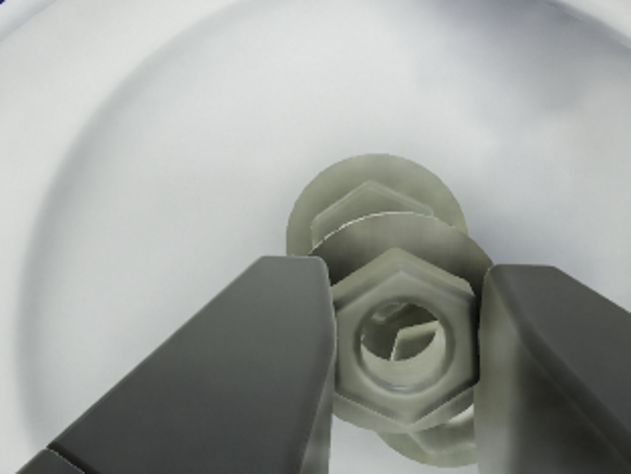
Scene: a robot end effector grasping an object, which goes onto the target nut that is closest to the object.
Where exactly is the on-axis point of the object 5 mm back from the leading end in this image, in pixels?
x=403, y=344

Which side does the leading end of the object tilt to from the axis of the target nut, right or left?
left

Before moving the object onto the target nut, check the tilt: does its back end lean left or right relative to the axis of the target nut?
right

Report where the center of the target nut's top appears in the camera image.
x=375, y=253

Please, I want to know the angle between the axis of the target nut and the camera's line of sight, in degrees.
8°

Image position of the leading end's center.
x=396, y=320

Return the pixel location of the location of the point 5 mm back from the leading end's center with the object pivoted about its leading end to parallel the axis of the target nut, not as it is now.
x=394, y=335

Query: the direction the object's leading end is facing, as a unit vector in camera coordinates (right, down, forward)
[0.00, -0.15, 0.99]

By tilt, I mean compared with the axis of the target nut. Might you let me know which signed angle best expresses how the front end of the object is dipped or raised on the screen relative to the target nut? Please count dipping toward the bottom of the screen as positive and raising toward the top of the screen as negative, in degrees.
-6°

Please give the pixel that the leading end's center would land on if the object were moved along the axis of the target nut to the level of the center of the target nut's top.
x=402, y=269

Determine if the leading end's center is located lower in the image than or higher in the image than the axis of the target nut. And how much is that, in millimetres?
lower, 1.1 mm

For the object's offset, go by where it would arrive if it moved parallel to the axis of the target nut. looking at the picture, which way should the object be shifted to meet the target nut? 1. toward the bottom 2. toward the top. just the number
2
